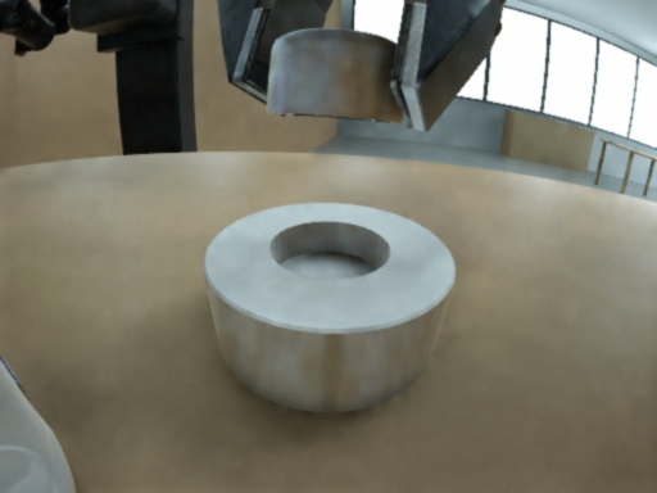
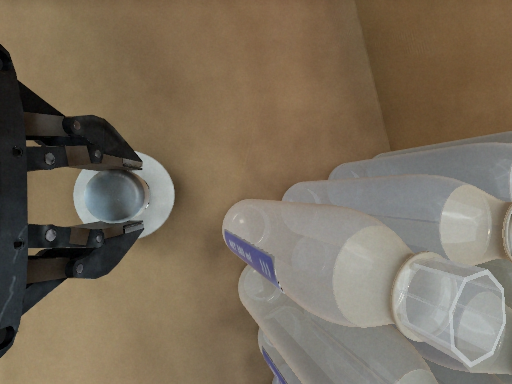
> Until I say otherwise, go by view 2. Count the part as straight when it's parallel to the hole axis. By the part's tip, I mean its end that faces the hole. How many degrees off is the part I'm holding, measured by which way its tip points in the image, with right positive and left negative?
7°
